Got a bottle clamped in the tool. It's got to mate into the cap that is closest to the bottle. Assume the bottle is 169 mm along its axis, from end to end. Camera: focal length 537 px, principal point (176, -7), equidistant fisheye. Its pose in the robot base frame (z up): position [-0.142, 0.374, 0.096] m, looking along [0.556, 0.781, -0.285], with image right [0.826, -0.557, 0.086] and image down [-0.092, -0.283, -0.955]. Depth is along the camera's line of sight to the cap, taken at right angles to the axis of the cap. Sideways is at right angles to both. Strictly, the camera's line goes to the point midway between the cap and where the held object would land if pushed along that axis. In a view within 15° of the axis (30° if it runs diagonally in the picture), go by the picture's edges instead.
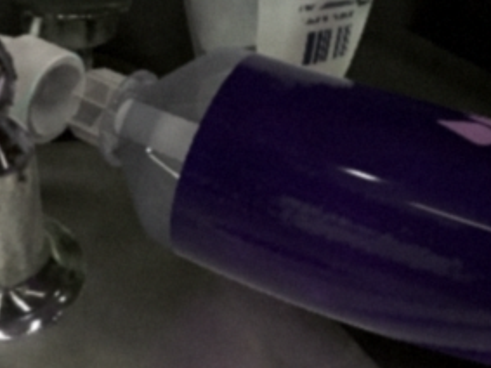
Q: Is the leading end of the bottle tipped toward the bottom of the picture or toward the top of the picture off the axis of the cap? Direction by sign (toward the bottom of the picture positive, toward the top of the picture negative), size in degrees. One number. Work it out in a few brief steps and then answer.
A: Leading end at (89, 102)
50 mm back along its center line: (277, 176)
If it were straight, that would be at (277, 181)
The difference has a component of 3.8 px toward the top of the picture
At about 4.66 px/mm, that's 3.8 / 4.66 = 0.8 mm
Its back end leans asin(0.8 / 50) = 1° that way, so its leading end points toward the bottom of the picture
Final answer: 1
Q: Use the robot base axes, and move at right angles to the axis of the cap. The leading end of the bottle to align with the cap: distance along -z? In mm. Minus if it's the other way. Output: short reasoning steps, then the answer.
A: Move toward the bottom of the picture ≈ 3.0 mm, along [-0.55, -0.23, -0.80]
Move to the far side ≈ 0.4 mm, along [0.70, 0.39, -0.60]
z: 3.0 × -0.8 + 0.4 × -0.6 = -2.6 mm
Final answer: 2.6
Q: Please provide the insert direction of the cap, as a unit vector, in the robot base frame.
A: [-0.45, 0.89, 0.05]
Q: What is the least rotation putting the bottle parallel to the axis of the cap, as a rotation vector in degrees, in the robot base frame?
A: [2, 1, 1]
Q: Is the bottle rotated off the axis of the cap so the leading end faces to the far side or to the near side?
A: far side
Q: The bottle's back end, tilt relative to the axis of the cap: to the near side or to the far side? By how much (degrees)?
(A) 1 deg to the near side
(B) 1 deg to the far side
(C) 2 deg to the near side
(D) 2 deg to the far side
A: C
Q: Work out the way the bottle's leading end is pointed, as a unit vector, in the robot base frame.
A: [-0.43, 0.90, 0.02]
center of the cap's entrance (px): (56, 99)
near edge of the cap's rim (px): (36, 89)
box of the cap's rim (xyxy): [30, 62, 81, 134]
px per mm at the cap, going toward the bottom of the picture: 3.8
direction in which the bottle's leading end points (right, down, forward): [-0.86, -0.23, 0.46]
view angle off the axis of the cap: 57 deg
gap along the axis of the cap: 9.5 mm
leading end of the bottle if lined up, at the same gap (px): (85, 113)
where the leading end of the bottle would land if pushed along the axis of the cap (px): (60, 88)
